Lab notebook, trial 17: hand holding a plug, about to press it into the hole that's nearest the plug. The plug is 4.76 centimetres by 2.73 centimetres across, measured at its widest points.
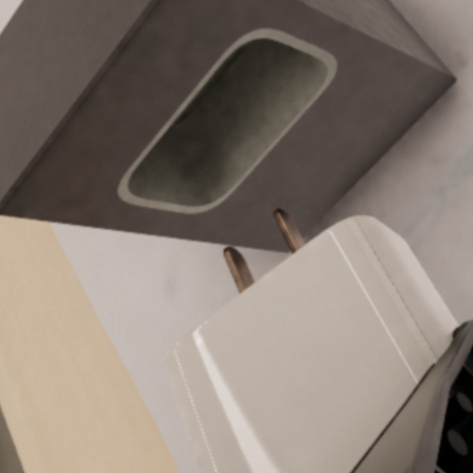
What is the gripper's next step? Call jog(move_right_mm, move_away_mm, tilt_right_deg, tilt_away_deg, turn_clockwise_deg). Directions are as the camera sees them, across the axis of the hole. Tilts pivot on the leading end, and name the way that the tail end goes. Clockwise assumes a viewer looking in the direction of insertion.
jog(4.8, 0.1, 1, 1, -15)
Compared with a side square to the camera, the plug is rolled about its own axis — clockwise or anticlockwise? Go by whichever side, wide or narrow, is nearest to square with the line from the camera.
anticlockwise
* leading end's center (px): (254, 229)
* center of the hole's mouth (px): (228, 129)
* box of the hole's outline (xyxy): [127, 38, 327, 206]
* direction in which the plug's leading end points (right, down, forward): [-0.39, -0.65, 0.65]
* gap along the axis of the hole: 25.6 mm
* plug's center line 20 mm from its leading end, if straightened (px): (297, 314)
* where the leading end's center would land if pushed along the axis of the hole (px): (209, 139)
